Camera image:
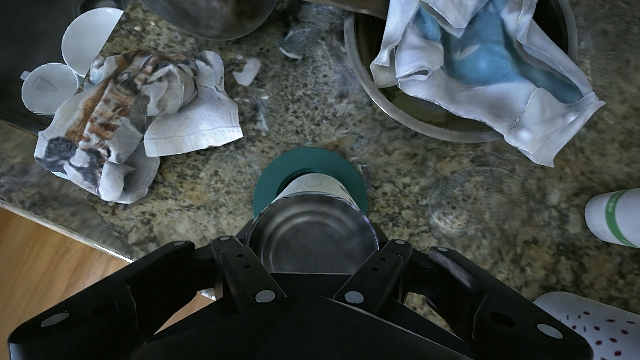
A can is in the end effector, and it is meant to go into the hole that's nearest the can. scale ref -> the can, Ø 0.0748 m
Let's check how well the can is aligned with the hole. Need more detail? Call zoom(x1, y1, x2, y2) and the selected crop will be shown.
zoom(210, 110, 370, 270)
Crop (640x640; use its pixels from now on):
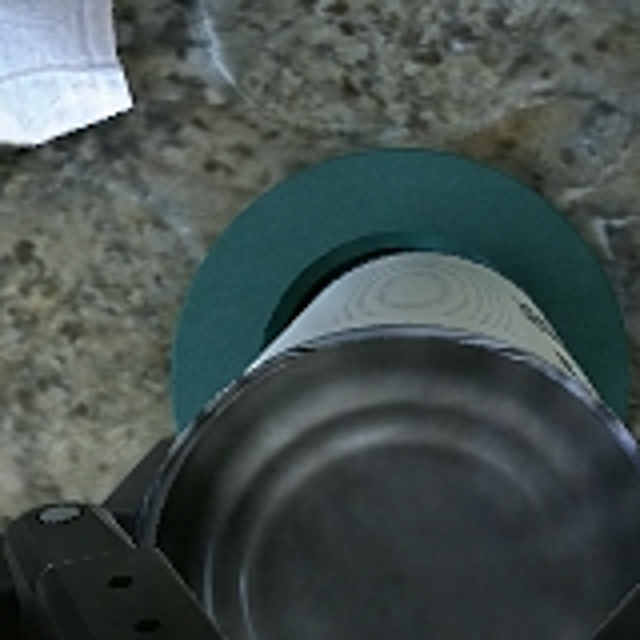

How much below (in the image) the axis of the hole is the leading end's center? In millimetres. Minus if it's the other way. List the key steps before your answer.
Leading end at (423, 392), hole at (400, 370)
Gap along the axis ≈ 10.7 mm
Pushed straight in, it lands at (423, 393)
Its miss has a component of 23.1 px toward the bottom of the picture
Scale that way ≈ 3.7 px/mm
Offset = 23.1 / 3.7 = 6.2 mm
Answer: 6.2

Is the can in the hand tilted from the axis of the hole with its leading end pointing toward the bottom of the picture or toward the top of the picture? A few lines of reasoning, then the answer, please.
Leading end at (423, 392)
50 mm back along its center line: (418, 454)
If it were straight, that would be at (420, 389)
The difference has a component of 64.8 px toward the bottom of the picture
At about 4.98 px/mm, that's 64.8 / 4.98 = 13.0 mm
Its top leans asin(13.0 / 50) = 15° that way, so its leading end points toward the top of the picture
Answer: up

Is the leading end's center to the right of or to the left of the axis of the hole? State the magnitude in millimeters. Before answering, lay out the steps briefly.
Leading end at (423, 392), hole at (400, 370)
Gap along the axis ≈ 10.7 mm
Pushed straight in, it lands at (423, 393)
Its miss has a component of 23.0 px to the right
Scale that way ≈ 3.68 px/mm
Offset = 23.0 / 3.68 = 6.2 mm
Answer: right, 6.2 mm

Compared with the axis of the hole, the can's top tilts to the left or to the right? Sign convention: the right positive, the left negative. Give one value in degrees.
-1
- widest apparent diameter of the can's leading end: 288 px
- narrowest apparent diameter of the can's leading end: 280 px
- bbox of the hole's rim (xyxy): [258, 231, 542, 515]
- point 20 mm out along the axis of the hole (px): (397, 367)
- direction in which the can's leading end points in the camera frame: [0.00, -0.12, 0.99]
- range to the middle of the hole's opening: 24.2 cm
